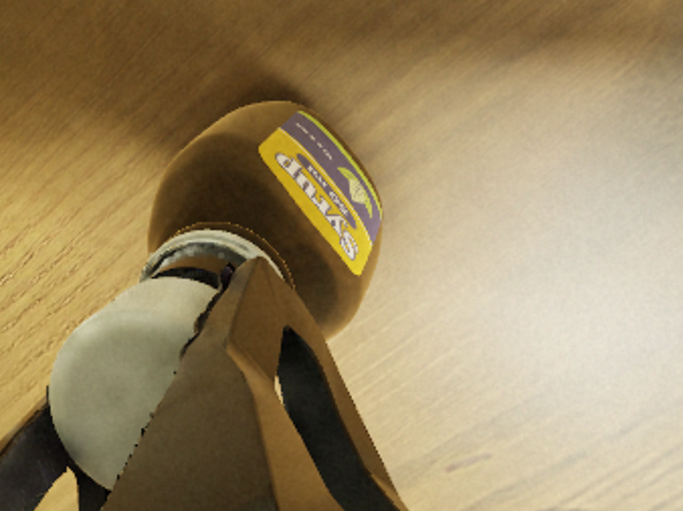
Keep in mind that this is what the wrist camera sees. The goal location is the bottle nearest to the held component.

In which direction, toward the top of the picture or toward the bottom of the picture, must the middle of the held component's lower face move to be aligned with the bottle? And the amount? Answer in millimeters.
2.8 mm down

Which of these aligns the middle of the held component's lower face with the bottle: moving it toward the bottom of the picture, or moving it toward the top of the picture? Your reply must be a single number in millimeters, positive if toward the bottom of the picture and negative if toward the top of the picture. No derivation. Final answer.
2.8

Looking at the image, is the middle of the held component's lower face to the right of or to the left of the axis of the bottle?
Right

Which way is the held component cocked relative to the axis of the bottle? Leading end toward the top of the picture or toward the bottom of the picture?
Down

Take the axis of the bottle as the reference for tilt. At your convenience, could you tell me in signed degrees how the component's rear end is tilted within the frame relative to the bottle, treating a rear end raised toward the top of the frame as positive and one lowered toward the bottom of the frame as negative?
+4°

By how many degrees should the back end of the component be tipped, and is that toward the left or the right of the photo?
3°, toward the right.

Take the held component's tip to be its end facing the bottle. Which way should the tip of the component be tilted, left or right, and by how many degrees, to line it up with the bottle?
Left, 3 degrees

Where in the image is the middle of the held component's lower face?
(179, 370)

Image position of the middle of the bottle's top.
(191, 334)

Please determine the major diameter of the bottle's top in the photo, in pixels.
141

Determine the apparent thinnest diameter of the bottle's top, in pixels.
123

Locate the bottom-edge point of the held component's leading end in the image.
(179, 459)

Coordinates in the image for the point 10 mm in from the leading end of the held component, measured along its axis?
(155, 395)

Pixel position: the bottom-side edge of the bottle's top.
(193, 398)

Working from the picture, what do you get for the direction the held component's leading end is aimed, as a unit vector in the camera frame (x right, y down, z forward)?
[0.29, -0.23, 0.93]

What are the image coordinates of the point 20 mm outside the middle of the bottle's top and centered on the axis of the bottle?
(154, 385)

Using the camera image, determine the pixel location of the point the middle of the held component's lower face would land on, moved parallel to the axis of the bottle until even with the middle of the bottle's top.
(214, 321)

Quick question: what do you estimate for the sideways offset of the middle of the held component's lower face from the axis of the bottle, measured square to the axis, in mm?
4.9
